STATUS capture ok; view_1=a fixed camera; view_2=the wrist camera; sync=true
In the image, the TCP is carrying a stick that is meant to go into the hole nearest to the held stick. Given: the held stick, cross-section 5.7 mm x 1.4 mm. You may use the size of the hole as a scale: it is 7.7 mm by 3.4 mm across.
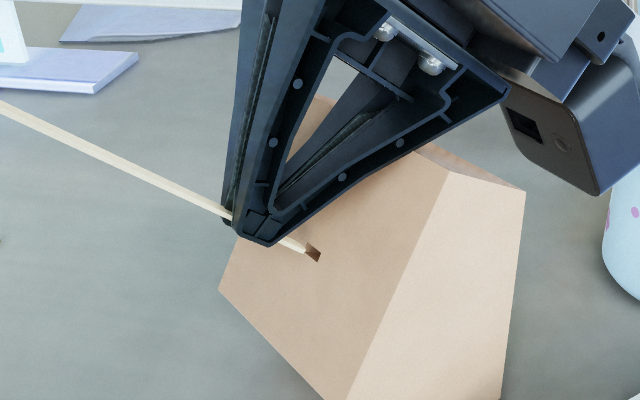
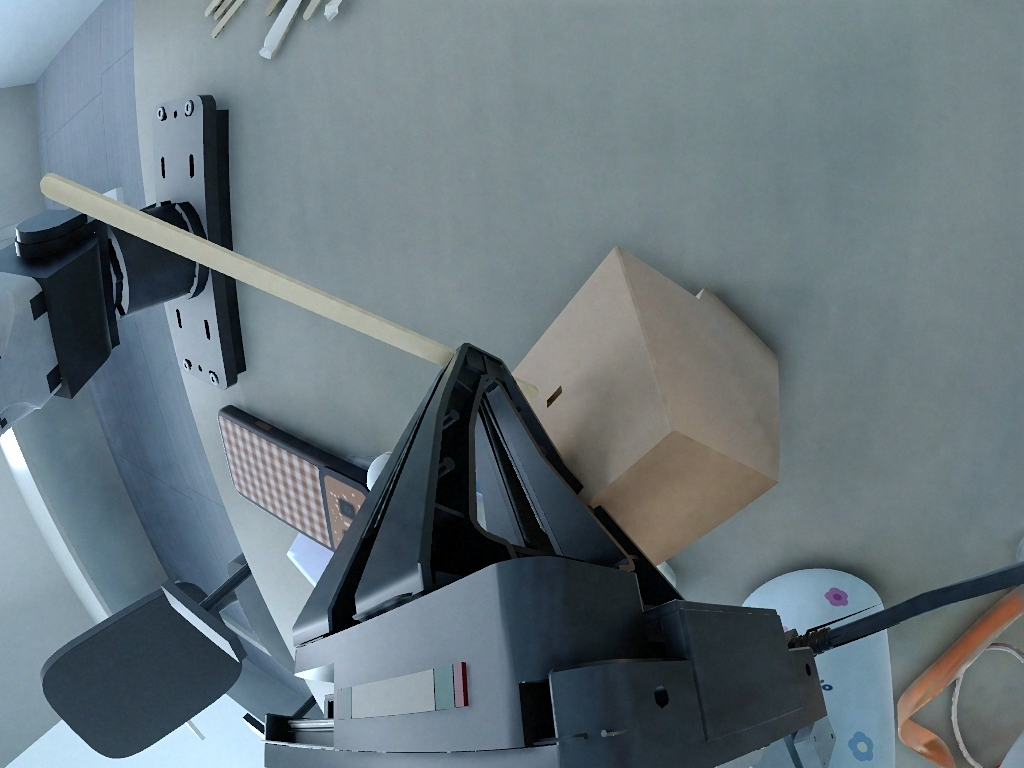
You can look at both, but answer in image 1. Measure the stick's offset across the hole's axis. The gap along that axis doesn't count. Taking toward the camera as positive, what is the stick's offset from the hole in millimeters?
2.0 mm

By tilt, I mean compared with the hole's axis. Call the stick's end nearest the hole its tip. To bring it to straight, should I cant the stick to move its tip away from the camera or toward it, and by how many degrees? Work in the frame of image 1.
Tip away from the camera, 3.0°

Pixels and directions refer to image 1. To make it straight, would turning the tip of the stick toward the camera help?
No

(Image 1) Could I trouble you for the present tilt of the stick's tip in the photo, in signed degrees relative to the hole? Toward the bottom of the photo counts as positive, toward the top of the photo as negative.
+14.3°
